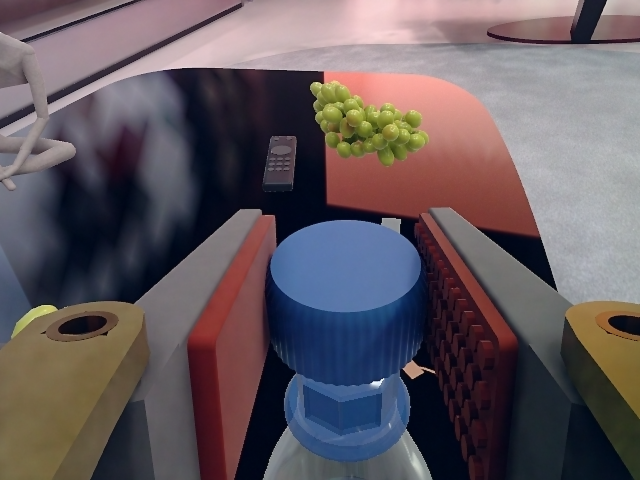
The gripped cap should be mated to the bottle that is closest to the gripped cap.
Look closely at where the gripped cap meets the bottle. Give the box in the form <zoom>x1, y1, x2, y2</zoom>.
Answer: <zoom>150, 150, 480, 480</zoom>
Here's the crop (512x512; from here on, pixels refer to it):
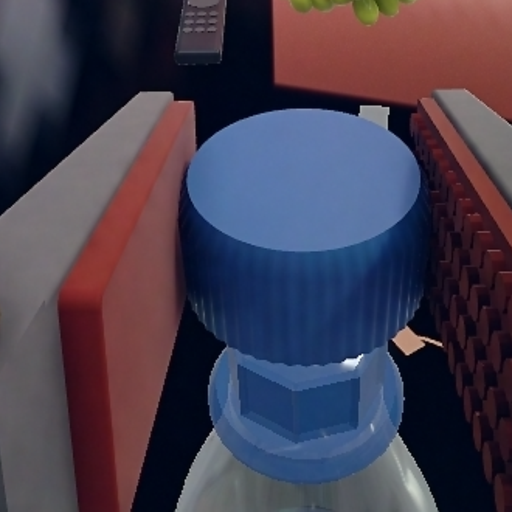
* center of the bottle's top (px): [305, 322]
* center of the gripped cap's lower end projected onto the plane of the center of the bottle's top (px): [304, 371]
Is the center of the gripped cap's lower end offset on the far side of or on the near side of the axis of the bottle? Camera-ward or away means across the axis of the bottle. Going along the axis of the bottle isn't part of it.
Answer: near side
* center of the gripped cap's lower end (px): [303, 271]
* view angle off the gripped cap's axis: 46°
